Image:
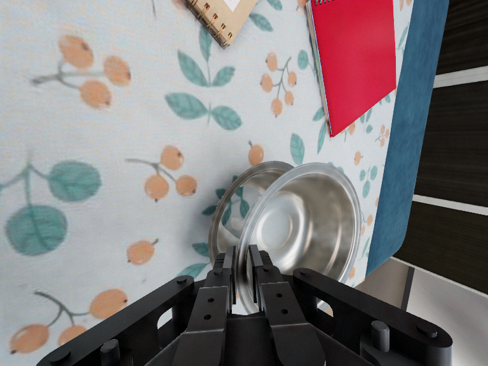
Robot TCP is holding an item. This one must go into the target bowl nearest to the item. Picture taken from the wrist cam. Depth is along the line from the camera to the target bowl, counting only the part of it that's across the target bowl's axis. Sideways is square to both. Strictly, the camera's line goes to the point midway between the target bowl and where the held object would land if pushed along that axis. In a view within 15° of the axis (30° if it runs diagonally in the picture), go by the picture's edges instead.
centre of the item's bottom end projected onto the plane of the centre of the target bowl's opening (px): (269, 226)
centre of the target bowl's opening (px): (269, 227)
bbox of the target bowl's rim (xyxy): [215, 168, 307, 284]
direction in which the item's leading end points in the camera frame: [-0.50, -0.12, 0.86]
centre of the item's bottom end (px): (275, 229)
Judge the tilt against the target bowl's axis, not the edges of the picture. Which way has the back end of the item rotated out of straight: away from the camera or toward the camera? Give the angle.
Toward the camera, 6°
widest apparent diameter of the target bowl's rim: 121 px
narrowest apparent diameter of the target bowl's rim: 84 px
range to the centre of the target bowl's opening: 21.0 cm
